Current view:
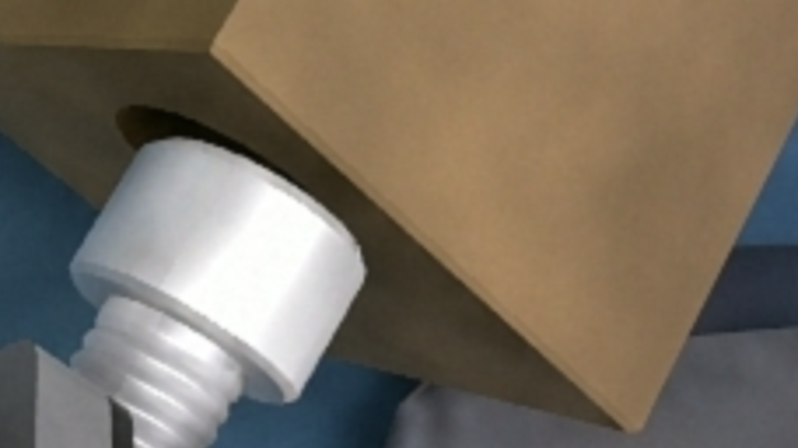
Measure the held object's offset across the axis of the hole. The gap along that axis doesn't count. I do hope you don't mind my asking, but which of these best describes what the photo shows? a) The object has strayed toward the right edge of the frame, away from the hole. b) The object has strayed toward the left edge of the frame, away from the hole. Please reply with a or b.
a
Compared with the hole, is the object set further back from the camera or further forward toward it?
Further forward
